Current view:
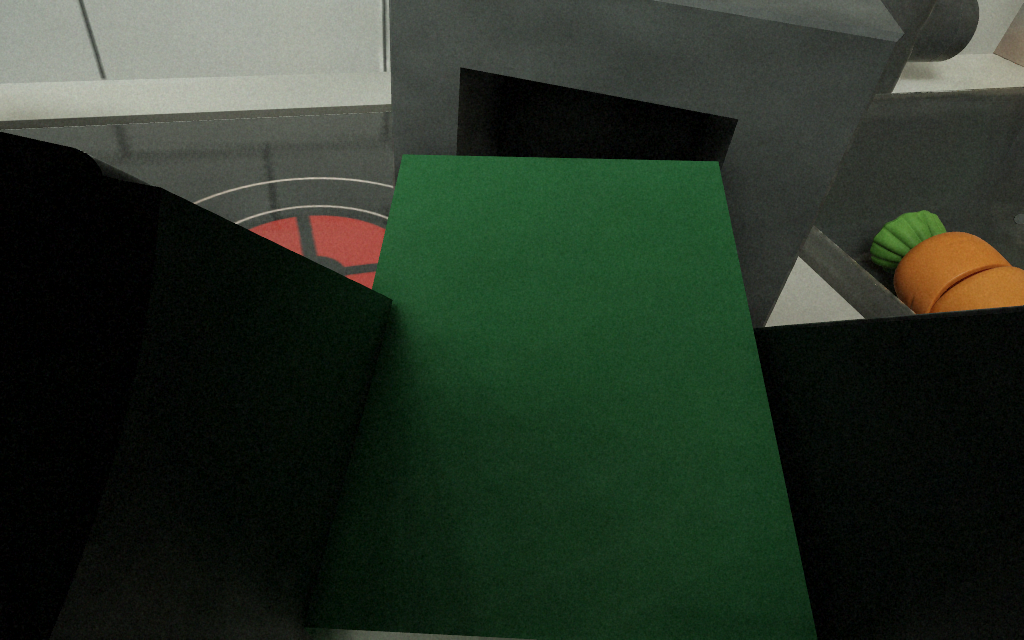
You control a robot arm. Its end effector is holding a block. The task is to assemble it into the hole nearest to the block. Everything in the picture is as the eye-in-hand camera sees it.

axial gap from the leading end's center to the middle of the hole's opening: 8.8 mm
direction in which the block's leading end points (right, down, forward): [0.05, -0.80, 0.60]
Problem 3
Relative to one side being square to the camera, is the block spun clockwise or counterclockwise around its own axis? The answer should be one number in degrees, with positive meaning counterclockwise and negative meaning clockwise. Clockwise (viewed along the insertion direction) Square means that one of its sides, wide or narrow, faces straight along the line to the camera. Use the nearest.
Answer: -1
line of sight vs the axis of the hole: 35 deg
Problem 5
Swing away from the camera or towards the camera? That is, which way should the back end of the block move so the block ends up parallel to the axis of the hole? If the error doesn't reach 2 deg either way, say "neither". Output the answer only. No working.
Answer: towards
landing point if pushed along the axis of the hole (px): [564, 255]
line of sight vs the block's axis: 52 deg
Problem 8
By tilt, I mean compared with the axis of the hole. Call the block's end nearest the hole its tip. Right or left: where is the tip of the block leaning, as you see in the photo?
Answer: left
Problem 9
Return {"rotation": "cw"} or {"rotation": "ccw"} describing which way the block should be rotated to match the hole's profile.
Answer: {"rotation": "cw"}
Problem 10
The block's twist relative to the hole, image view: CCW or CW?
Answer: CCW
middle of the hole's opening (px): [565, 258]
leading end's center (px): [551, 301]
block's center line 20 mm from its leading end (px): [547, 477]
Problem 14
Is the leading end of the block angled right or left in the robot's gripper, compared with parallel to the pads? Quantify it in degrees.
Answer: 0 deg
